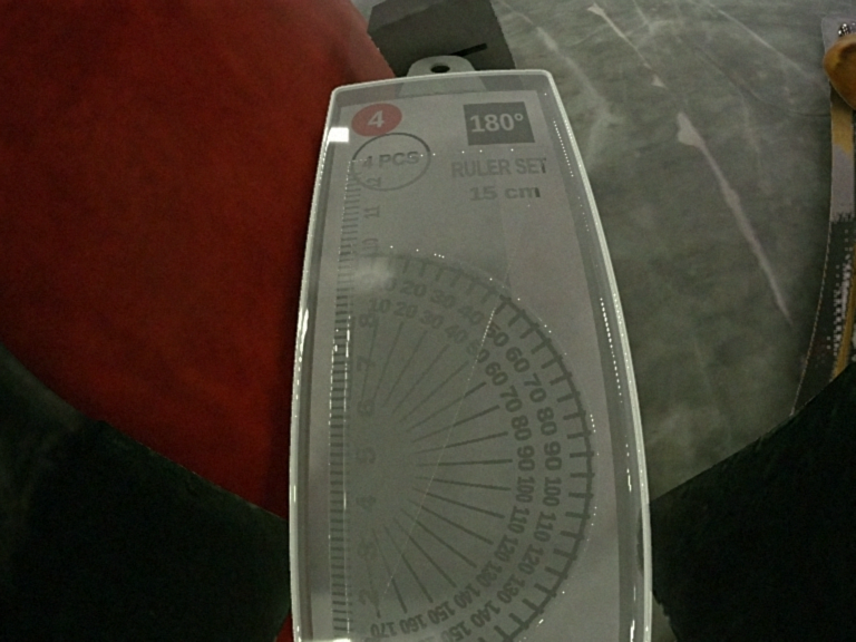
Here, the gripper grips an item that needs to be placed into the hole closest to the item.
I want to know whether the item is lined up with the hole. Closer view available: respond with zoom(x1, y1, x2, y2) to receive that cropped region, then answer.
zoom(280, 0, 580, 300)
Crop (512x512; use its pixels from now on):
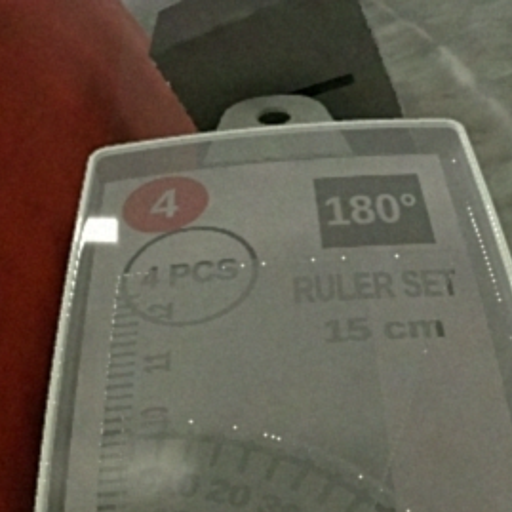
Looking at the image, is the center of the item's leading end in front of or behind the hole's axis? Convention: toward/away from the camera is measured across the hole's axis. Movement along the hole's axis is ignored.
in front
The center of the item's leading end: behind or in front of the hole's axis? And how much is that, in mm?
2.2 mm in front
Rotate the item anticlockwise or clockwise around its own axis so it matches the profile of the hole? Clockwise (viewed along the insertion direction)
anticlockwise
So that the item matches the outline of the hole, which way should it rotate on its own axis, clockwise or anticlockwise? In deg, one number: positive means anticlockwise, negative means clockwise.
18.4
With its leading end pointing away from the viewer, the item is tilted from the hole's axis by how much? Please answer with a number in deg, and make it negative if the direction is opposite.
-2.0
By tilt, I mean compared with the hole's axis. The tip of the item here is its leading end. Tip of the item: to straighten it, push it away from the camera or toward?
Away
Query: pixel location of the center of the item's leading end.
[273, 98]
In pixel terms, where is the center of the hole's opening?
[293, 97]
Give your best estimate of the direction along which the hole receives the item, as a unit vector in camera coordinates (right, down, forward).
[-0.01, -0.91, 0.41]
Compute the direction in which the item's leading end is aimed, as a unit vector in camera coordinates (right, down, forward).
[-0.02, -0.93, 0.38]
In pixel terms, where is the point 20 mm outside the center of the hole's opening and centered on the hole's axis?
[298, 146]
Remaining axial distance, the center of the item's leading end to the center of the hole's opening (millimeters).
3.5 mm
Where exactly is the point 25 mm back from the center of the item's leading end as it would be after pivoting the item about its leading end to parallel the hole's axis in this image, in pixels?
[277, 163]
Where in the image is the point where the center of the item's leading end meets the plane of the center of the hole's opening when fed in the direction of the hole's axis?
[272, 90]
